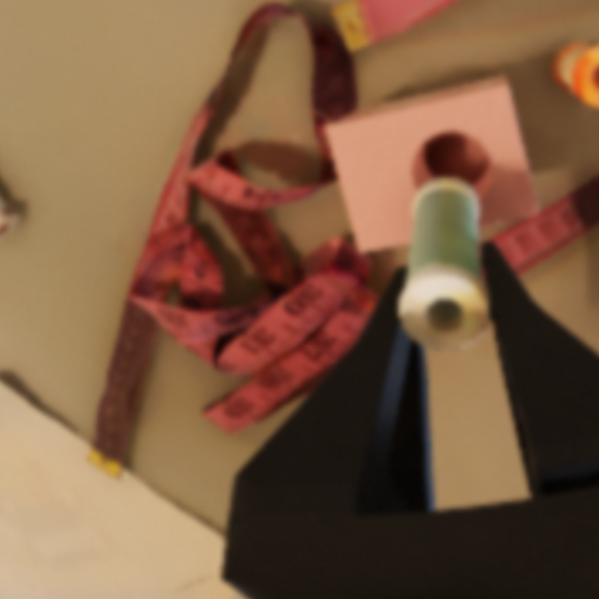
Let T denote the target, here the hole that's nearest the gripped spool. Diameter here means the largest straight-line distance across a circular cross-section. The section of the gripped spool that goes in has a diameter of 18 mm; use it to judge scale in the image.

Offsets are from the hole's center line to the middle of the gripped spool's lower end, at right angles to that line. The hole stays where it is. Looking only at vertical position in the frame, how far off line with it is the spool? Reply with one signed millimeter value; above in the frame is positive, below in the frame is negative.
-7 mm
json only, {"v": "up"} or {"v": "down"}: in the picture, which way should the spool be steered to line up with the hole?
{"v": "up"}
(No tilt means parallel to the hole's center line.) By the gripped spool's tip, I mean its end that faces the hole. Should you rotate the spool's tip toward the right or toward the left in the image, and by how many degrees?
Toward the right, 3.4°
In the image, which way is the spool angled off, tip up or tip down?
Tip up
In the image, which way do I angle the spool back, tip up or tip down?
Tip down
